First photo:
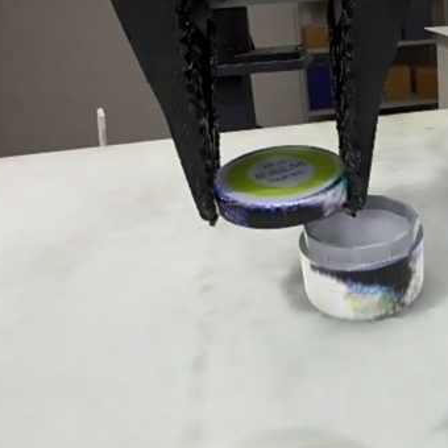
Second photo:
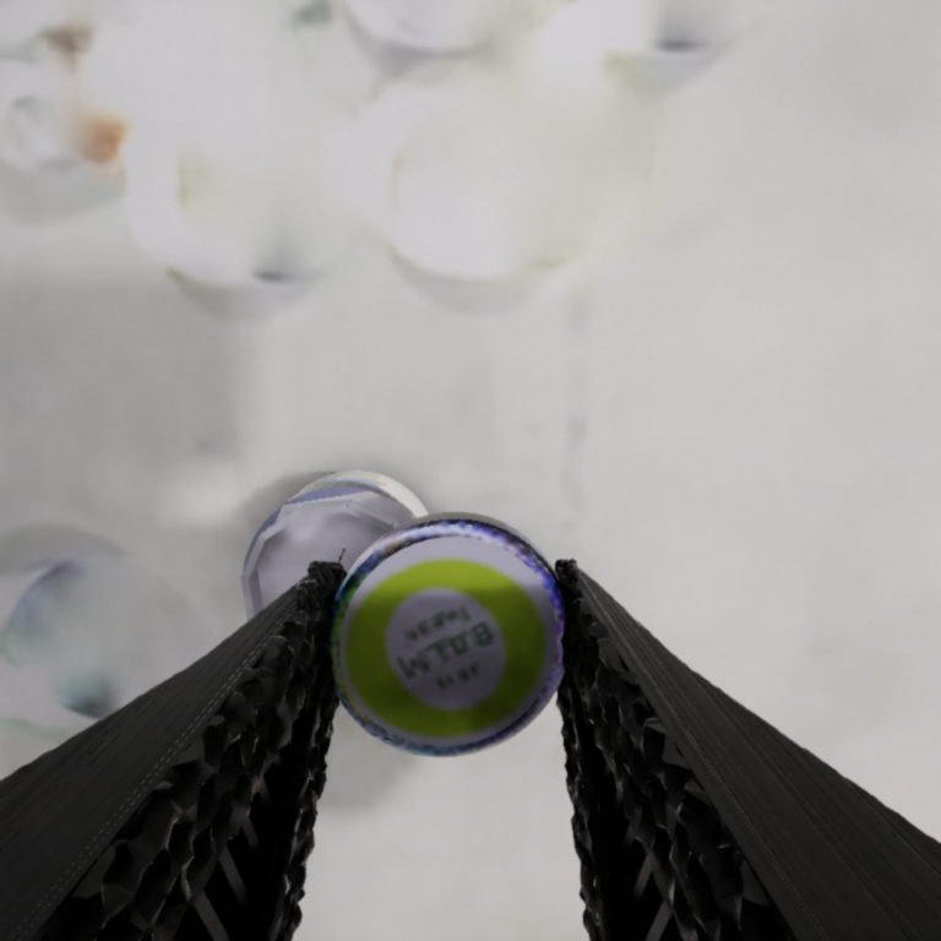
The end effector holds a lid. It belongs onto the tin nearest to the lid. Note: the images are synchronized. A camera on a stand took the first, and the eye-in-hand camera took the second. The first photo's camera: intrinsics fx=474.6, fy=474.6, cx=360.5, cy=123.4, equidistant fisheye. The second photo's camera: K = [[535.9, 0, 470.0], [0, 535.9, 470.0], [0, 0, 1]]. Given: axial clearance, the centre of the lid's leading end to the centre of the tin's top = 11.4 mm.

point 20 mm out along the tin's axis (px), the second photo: (306, 645)
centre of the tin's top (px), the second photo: (333, 592)
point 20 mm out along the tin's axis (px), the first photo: (355, 158)
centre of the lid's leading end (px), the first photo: (282, 192)
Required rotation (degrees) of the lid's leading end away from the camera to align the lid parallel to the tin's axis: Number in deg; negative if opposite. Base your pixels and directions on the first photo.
-4
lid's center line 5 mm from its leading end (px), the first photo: (280, 177)
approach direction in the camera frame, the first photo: [0.07, 0.96, 0.29]
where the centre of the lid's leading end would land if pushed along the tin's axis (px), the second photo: (449, 599)
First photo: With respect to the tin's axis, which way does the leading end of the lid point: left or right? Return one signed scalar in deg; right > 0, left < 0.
-1
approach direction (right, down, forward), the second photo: [-0.04, -0.19, 0.98]
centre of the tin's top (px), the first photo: (360, 218)
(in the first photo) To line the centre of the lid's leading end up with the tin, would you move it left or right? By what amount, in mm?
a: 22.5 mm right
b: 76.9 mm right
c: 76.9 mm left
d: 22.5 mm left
a
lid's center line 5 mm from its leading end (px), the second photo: (448, 639)
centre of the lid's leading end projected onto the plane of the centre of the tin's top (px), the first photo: (287, 225)
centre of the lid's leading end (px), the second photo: (448, 627)
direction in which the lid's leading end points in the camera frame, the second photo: [-0.02, -0.12, 0.99]
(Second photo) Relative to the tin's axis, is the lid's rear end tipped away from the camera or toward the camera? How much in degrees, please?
4 degrees toward
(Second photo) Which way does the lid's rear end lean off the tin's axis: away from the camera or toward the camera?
toward
